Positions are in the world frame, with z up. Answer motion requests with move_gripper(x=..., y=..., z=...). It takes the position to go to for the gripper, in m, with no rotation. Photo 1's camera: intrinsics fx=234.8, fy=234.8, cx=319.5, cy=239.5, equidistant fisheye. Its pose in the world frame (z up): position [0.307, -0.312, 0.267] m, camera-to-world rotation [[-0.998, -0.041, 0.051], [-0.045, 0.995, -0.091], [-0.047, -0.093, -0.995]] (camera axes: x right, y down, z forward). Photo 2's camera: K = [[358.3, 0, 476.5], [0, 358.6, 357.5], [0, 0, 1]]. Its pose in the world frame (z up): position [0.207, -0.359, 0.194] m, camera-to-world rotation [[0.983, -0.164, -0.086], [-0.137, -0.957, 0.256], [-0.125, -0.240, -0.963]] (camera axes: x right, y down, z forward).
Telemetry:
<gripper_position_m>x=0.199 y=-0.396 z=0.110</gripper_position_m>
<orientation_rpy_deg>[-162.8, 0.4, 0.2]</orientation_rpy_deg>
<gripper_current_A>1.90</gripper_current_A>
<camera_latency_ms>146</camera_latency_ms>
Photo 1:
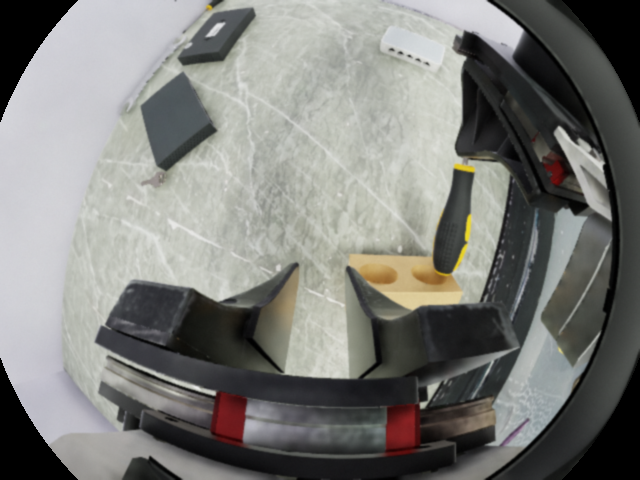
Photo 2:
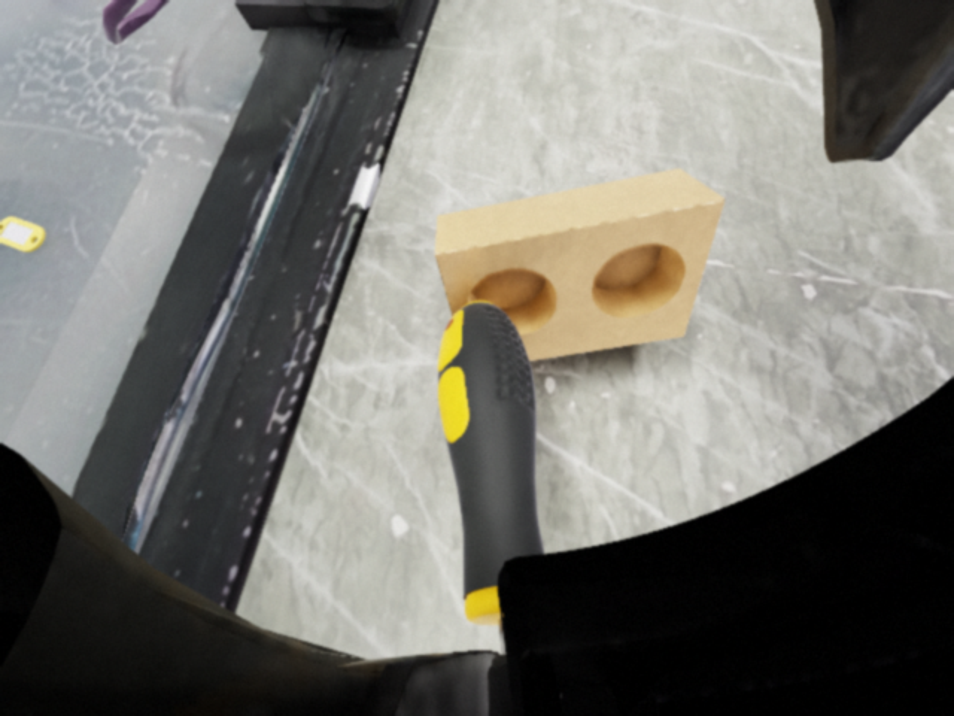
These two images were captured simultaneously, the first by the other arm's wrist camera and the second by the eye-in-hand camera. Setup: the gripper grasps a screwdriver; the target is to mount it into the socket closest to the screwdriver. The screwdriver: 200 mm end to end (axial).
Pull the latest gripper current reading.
1.90 A
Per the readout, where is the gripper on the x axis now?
0.199
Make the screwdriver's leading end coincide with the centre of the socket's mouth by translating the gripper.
move_gripper(x=0.213, y=-0.393, z=0.109)
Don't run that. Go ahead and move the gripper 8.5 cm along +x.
move_gripper(x=0.284, y=-0.396, z=0.110)
